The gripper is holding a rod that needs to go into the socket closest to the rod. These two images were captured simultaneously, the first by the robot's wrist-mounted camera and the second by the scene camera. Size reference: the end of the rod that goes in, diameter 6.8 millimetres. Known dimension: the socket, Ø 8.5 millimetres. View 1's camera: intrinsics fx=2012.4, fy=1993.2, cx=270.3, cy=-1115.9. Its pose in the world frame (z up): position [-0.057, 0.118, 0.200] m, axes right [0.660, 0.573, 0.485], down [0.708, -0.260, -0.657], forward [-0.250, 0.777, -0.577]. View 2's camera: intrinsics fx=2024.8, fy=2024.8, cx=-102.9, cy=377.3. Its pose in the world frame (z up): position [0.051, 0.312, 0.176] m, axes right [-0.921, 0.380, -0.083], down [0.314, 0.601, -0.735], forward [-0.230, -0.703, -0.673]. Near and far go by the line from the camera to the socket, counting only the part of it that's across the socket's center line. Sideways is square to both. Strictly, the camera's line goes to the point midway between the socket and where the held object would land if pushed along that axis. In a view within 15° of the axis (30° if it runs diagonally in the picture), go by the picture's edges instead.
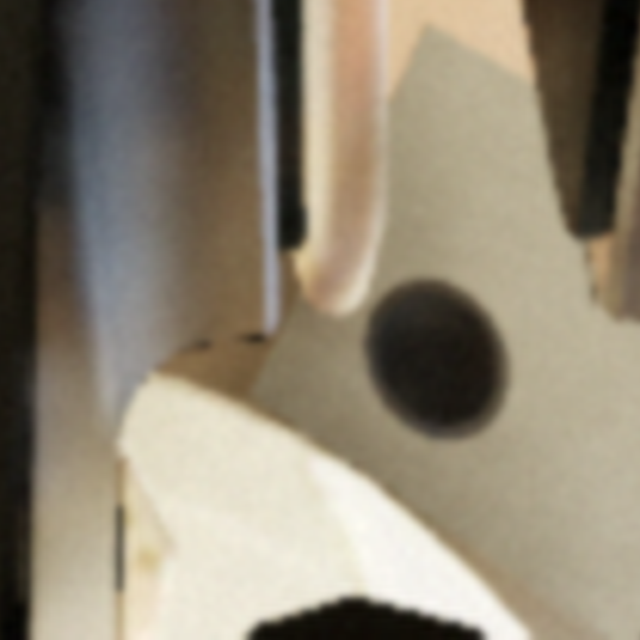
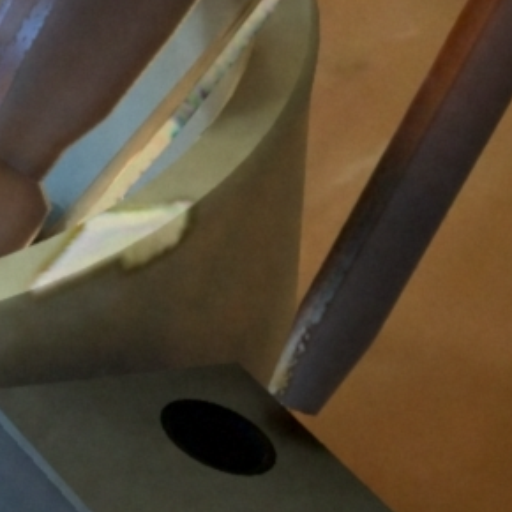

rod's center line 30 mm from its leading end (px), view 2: (470, 84)
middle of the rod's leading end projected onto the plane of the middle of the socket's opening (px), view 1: (328, 297)
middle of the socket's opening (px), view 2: (218, 436)
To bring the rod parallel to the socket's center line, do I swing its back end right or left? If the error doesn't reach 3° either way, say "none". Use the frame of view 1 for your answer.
right
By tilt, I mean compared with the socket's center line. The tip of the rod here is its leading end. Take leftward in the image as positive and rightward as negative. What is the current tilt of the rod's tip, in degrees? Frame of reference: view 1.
-11°
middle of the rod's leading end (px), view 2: (293, 400)
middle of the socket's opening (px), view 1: (437, 357)
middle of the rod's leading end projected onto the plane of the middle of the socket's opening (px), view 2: (282, 422)
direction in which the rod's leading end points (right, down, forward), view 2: [-0.40, 0.84, 0.36]
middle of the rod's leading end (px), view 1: (335, 278)
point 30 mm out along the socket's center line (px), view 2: (368, 124)
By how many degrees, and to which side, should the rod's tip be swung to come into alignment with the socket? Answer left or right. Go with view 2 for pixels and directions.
3 degrees, right
